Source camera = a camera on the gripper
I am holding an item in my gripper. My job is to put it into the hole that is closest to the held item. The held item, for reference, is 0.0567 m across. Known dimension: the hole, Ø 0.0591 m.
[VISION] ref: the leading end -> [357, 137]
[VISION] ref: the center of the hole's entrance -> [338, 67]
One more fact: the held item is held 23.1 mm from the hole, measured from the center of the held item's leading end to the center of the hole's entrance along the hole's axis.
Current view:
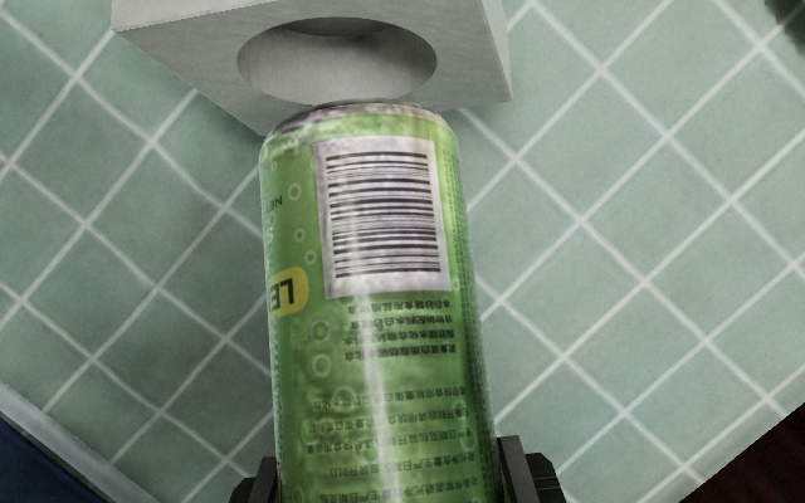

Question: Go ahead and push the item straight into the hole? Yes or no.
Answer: No. Tilt the item's tail end 3° left and 3° farther from the camera, pivoting on its leading end. Move the item 5.1 mm left and 3.2 mm farther from the camera. Then guide it straight in.
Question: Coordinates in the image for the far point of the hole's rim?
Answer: [340, 106]
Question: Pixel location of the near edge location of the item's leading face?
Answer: [357, 95]
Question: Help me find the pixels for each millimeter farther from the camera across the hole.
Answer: 1.5
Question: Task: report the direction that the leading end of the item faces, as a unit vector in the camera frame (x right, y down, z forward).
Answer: [-0.10, -0.97, 0.23]
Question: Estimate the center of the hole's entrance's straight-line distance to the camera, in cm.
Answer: 21.7 cm
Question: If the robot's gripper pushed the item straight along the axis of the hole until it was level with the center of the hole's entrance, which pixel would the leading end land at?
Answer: [355, 62]
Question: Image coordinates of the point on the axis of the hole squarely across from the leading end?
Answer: [340, 141]
